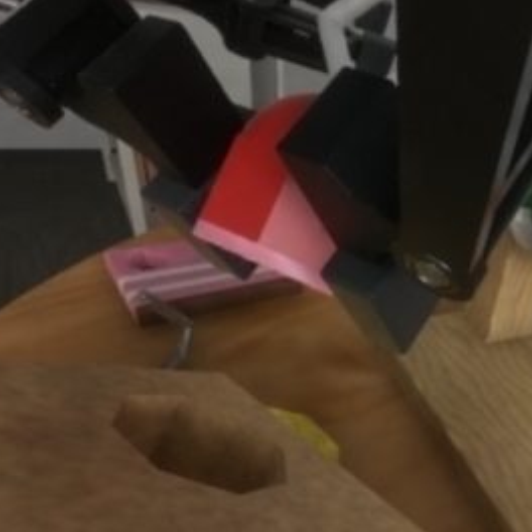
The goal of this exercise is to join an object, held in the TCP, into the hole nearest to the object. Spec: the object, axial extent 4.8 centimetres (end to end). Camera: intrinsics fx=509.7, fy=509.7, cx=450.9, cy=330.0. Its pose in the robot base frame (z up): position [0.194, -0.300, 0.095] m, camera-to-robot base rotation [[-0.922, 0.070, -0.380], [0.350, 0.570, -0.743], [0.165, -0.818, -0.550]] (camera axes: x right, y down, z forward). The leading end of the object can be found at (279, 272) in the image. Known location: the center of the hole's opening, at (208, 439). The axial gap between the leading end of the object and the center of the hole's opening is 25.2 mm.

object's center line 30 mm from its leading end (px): (372, 68)
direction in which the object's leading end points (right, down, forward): [-0.41, 0.91, -0.02]
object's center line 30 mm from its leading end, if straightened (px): (392, 71)
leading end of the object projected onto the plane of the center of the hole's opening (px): (188, 434)
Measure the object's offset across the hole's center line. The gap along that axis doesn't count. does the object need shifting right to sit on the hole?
yes
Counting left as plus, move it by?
-2.5 mm
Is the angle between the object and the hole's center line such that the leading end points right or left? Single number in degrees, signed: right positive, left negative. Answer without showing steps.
4.7
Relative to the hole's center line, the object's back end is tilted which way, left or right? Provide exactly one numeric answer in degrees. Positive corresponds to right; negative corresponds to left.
-4.7
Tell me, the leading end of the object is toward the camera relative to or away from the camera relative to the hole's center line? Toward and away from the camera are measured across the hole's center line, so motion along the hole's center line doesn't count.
toward
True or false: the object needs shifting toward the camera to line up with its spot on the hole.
False
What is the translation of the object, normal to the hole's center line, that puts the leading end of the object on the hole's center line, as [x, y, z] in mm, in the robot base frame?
[-2.3, -0.1, -1.4]
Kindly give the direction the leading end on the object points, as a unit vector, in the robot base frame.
[0.45, 0.40, -0.80]
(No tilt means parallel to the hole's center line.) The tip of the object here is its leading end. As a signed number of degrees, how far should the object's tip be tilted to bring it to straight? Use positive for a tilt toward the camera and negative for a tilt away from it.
-6.0°
